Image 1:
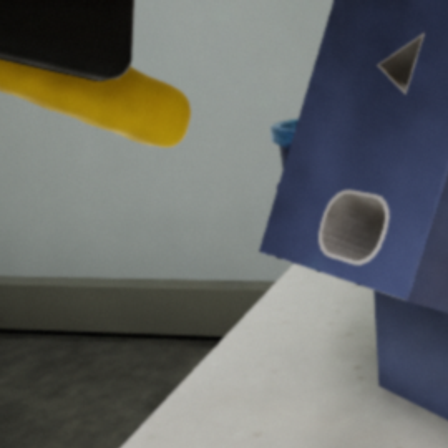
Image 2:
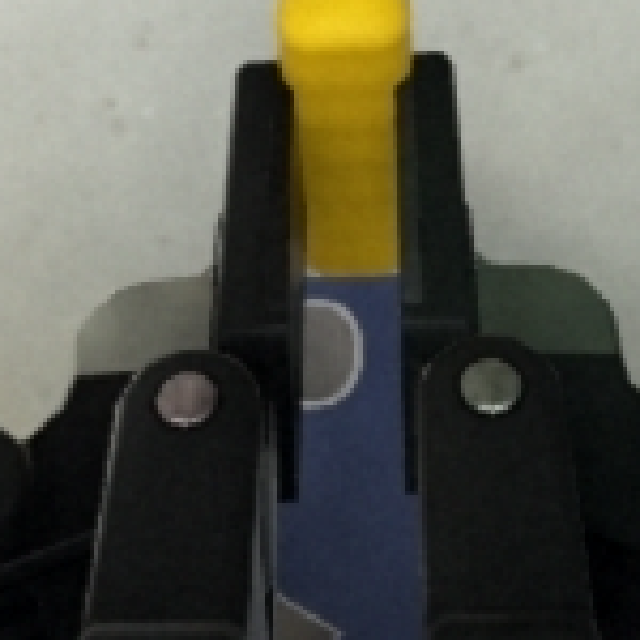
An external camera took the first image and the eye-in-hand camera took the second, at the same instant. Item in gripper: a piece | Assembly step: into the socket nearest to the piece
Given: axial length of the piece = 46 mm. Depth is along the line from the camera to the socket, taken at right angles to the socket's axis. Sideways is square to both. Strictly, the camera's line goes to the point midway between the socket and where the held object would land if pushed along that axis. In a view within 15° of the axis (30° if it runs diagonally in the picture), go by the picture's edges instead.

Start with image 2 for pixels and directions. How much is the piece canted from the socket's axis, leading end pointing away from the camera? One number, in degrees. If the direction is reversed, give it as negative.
-2
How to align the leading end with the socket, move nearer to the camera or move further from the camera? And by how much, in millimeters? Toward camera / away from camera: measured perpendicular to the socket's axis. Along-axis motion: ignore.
Further, 6.6 mm
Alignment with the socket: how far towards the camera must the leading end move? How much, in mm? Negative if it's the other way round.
-6.6
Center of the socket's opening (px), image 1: [352, 226]
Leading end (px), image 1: [178, 124]
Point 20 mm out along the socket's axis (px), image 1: [273, 194]
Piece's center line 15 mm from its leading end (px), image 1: [82, 85]
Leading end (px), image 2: [356, 251]
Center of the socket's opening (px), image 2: [289, 352]
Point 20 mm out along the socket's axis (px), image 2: [282, 273]
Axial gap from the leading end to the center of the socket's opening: 34.8 mm
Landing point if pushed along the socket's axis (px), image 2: [362, 395]
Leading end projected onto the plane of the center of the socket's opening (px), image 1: [330, 192]
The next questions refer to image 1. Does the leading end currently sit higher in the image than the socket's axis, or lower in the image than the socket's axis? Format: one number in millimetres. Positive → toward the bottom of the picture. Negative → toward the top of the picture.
-4.6
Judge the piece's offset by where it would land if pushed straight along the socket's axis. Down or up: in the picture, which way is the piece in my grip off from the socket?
up
